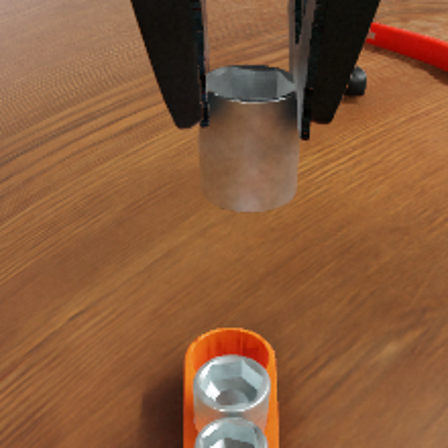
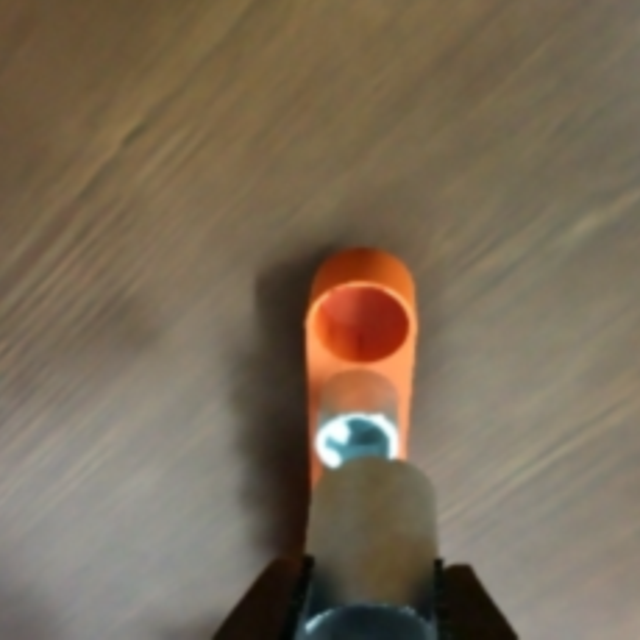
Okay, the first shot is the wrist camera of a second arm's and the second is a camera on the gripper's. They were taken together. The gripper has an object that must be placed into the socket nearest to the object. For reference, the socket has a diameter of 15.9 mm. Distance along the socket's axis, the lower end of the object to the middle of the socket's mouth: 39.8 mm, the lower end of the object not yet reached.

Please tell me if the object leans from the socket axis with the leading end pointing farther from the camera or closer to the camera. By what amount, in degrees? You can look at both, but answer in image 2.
0.4 deg closer
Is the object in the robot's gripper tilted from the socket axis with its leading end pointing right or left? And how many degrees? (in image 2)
0.4 deg left
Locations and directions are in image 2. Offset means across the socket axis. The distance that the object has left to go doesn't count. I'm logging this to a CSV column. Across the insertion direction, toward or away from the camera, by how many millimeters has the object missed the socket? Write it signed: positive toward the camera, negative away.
2.4
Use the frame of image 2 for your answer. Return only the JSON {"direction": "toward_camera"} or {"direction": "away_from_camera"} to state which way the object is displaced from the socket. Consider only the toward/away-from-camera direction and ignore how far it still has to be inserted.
{"direction": "toward_camera"}
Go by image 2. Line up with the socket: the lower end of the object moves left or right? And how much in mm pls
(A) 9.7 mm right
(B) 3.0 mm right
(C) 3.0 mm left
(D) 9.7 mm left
C
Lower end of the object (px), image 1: (248, 189)
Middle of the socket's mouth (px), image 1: (229, 356)
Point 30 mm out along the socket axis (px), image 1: (229, 242)
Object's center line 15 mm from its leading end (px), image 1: (250, 112)
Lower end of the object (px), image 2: (373, 497)
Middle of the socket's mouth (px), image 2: (361, 325)
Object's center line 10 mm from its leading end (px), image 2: (372, 564)
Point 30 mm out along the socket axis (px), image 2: (353, 454)
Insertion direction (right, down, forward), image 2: [-0.01, -0.51, 0.86]
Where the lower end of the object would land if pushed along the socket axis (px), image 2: (379, 314)
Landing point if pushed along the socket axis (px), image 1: (244, 347)
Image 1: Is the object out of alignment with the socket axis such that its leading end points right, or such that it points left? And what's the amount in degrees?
0.4 deg left
